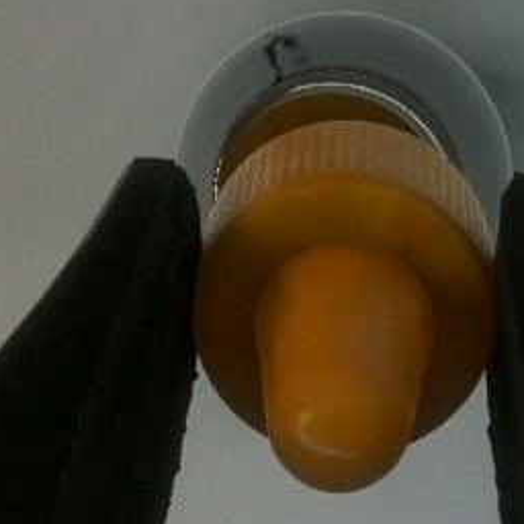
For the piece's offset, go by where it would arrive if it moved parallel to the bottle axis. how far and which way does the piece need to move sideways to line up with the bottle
2 mm left

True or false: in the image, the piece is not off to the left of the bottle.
True

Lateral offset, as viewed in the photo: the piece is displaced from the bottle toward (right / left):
Right

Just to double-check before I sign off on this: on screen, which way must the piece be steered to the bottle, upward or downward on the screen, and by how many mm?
Upward, 6 mm

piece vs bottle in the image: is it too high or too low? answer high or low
low

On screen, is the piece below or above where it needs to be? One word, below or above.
below

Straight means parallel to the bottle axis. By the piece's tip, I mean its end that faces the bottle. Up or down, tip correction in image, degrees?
Down 14°
